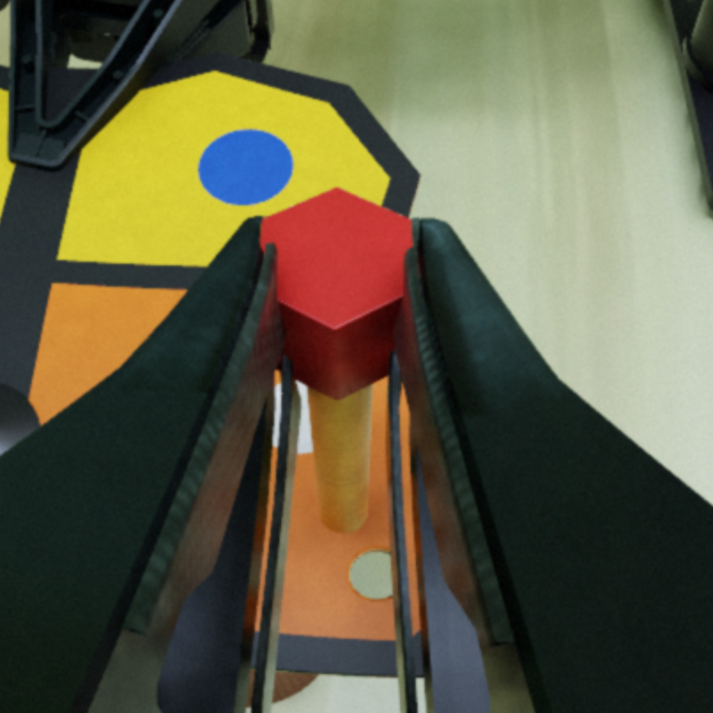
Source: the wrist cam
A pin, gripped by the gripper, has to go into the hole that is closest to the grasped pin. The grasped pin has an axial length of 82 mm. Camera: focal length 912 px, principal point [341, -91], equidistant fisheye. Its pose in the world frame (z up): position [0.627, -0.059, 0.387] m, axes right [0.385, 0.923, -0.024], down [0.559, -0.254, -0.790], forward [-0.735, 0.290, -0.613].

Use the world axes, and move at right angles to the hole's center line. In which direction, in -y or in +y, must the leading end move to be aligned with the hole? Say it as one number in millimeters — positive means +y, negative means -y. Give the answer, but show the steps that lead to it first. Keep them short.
Move right ≈ 5.5 mm, along [0.38, 0.92, 0.00]
Move down in the image ≈ 8.9 mm, along [0.92, -0.38, 0.00]
y: 5.5 × 0.92 + 8.9 × -0.38 = 1.7 mm
Answer: 1.7

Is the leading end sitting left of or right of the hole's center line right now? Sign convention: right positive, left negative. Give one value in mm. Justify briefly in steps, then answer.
Leading end at [343, 514], hole at [377, 573]
Gap along the axis ≈ 10.9 mm
Pushed straight in, it lands at [344, 528]
Its miss has a component of 31.6 px left
Scale that way ≈ 5.71 px/mm
Offset = 31.6 / 5.71 = 5.5 mm
Answer: -5.5

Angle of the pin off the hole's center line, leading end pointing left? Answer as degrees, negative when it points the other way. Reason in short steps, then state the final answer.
Leading end at [343, 514]
50 mm back along its center line: [339, 394]
If it were straight, that would be at [334, 418]
The difference has a component of 5.3 px right
At about 8.19 px/mm, that's 5.3 / 8.19 = 0.6 mm
Its upper end leans asin(0.6 / 50) = 1° that way, so its leading end points left
Answer: 1

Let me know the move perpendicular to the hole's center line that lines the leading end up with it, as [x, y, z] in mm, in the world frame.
[10.3, 1.7, 0.0]

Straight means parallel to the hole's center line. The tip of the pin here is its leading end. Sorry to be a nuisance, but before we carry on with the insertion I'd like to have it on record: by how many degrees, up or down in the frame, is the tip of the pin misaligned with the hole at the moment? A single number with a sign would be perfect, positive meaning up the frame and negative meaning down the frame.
-4°

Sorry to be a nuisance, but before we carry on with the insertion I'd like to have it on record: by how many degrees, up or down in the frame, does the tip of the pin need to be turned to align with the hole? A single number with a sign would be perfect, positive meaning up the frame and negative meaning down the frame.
+4°

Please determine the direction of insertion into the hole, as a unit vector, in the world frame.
[0.00, 0.00, -1.00]

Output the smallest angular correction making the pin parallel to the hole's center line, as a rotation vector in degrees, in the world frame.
[2, 3, 0]

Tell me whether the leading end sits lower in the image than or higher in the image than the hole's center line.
Higher

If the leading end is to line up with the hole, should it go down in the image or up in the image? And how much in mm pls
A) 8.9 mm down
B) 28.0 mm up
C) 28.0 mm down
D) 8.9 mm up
A
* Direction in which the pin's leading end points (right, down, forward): [0.01, 0.83, 0.56]
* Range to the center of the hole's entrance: 17.3 cm
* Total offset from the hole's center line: 10.5 mm
